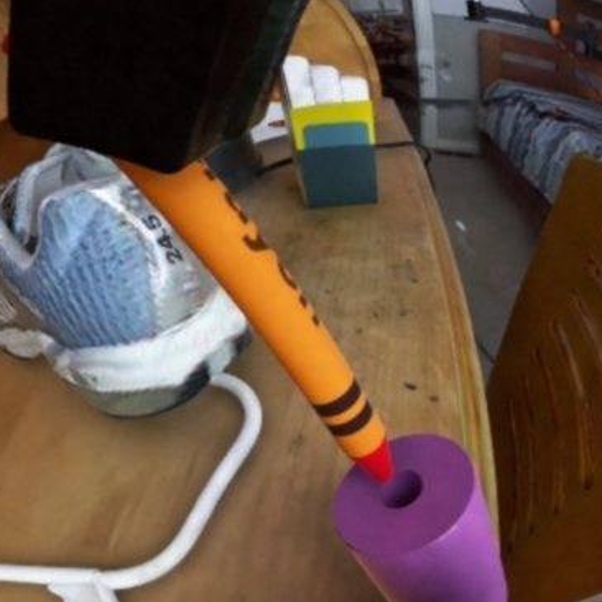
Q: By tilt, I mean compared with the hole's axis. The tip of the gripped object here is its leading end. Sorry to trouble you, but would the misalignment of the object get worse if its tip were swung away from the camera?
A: Yes
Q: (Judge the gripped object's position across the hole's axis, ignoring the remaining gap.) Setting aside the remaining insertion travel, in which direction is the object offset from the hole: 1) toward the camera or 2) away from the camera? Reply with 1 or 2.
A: 2
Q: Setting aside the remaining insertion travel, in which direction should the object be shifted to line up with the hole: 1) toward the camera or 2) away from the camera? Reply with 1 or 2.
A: 1
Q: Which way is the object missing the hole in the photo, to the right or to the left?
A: It's missing it to the left.
